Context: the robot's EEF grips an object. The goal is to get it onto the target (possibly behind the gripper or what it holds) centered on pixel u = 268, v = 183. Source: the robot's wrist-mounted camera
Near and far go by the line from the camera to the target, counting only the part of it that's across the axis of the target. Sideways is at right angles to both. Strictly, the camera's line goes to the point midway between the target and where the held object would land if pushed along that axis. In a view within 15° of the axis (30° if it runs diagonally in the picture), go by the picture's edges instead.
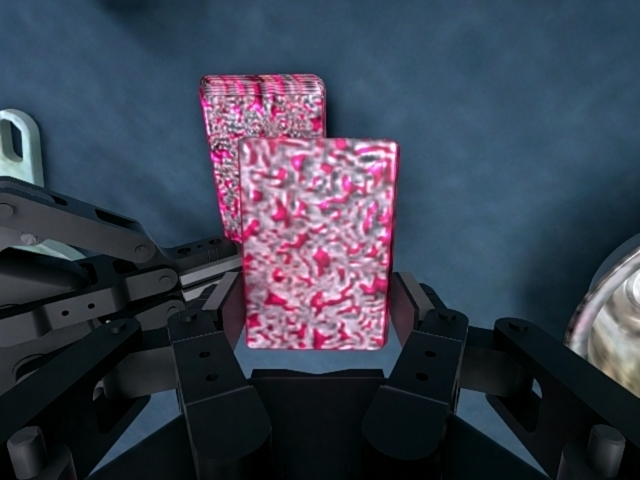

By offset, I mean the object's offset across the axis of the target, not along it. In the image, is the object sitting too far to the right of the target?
Yes
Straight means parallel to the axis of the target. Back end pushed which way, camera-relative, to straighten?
Away from the camera.
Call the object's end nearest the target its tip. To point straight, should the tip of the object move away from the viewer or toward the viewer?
toward
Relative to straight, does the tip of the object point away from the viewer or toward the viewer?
away
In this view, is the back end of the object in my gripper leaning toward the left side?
No
